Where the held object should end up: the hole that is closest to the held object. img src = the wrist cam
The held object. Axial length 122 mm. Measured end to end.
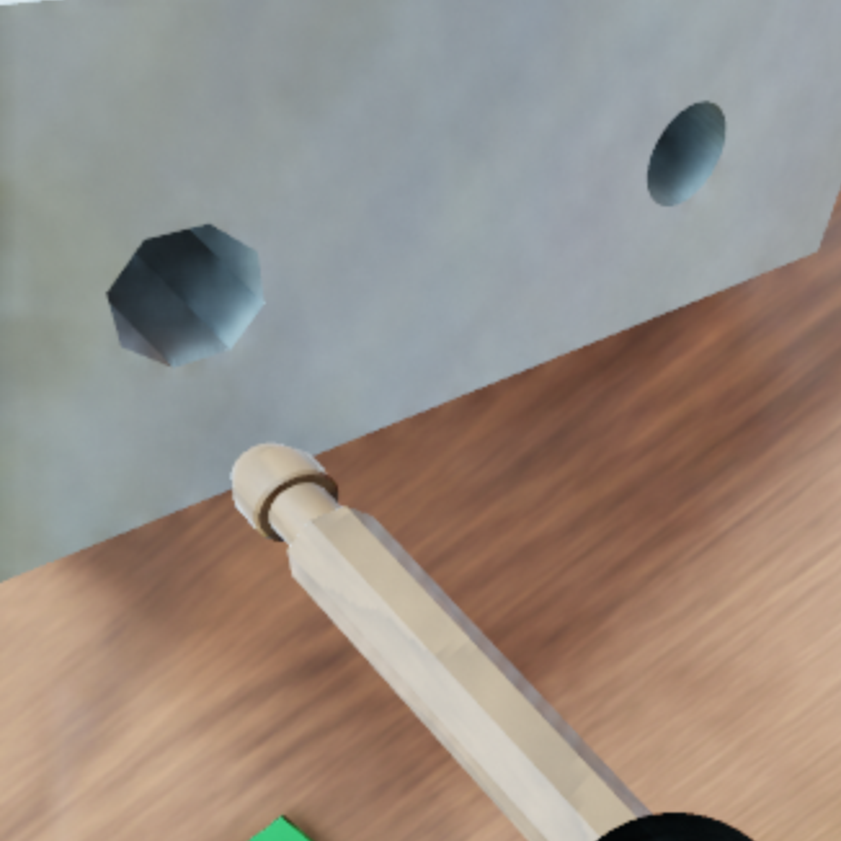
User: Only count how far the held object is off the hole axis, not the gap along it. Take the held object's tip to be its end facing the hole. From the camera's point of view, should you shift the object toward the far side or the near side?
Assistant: The near side

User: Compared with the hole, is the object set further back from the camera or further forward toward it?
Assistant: Further back
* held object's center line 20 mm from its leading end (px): (390, 608)

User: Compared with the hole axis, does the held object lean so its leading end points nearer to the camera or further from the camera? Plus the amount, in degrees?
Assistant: 6° further

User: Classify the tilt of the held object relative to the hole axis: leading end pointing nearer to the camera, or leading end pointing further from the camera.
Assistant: further
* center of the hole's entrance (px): (190, 298)
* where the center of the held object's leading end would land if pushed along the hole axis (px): (155, 359)
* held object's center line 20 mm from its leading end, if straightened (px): (404, 613)

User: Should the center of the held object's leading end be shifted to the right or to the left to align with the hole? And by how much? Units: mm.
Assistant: 6.2 mm right

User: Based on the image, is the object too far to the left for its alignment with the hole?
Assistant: Yes

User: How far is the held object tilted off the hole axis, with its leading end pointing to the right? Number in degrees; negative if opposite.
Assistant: 1

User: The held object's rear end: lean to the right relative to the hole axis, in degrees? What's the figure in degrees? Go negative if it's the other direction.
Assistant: -1
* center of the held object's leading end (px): (262, 468)
